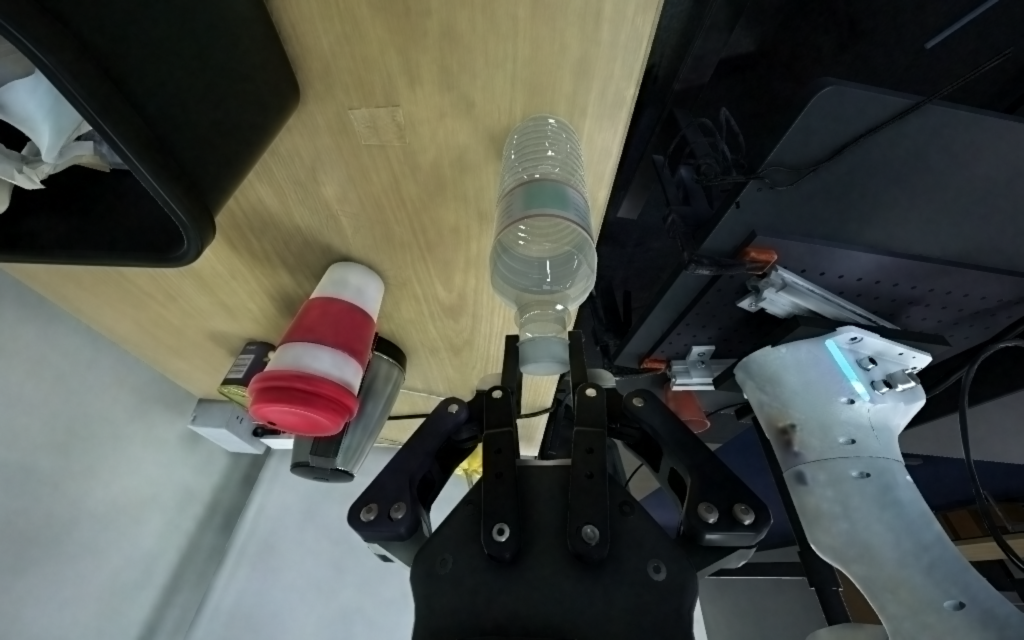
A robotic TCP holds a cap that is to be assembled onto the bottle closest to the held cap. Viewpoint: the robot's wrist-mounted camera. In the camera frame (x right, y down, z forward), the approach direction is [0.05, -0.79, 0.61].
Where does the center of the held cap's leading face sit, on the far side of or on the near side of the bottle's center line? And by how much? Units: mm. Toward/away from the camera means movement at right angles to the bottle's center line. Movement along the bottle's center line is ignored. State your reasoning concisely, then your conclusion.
Leading end at (543, 346), bottle at (542, 325)
Gap along the axis ≈ 11.0 mm
Pushed straight on, it lands at (543, 329)
Its miss has a component of 3.5 px to the far side
Scale that way ≈ 1.12 px/mm
Offset = 3.5 / 1.12 = 3.1 mm
Final answer: 3.1 mm to the far side
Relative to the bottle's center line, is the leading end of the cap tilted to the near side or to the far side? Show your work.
Leading end at (543, 346)
10 mm back along its center line: (544, 364)
If it were straight, that would be at (543, 363)
The difference has a component of 2.3 px to the far side
At about 1.02 px/mm, that's 2.3 / 1.02 = 2.3 mm
Its tail end leans asin(2.3 / 10) = 13° that way, so its leading end points to the near side
Final answer: Near side
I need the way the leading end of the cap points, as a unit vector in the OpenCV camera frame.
[0.00, -0.91, 0.42]
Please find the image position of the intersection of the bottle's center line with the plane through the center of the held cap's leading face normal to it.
(542, 342)
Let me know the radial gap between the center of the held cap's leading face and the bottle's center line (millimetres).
3.1
